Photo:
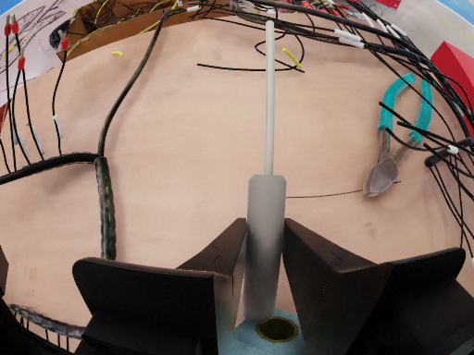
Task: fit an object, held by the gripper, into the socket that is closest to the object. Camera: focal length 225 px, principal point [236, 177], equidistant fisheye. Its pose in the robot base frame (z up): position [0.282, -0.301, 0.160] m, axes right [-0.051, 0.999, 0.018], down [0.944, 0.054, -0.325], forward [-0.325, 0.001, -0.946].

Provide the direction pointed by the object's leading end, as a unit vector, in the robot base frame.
[0.93, 0.02, -0.37]
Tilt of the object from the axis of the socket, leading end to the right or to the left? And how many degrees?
1 degree right
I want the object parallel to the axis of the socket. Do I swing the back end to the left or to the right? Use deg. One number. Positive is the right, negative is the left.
1
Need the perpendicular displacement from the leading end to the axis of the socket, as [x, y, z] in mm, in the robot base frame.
[3.6, 8.7, 9.2]
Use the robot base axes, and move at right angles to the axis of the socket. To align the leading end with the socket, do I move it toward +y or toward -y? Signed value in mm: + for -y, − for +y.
-8.7
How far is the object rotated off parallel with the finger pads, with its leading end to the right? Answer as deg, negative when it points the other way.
-1
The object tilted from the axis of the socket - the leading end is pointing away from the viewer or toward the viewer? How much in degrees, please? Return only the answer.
1 degree away
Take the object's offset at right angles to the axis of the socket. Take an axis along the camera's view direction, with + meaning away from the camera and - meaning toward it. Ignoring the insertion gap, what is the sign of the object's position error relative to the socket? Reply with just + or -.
+
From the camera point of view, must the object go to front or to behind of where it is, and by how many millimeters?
To front, 8.0 mm
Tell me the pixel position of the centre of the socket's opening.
[277, 328]
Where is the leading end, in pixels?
[257, 316]
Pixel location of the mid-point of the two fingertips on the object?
[259, 228]
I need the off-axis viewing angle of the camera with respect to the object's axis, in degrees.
52
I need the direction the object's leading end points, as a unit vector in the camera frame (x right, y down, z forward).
[-0.04, 1.00, 0.05]
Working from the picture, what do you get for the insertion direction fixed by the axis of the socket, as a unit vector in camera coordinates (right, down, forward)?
[-0.05, 1.00, 0.04]
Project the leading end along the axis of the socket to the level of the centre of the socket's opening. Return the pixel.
[257, 317]
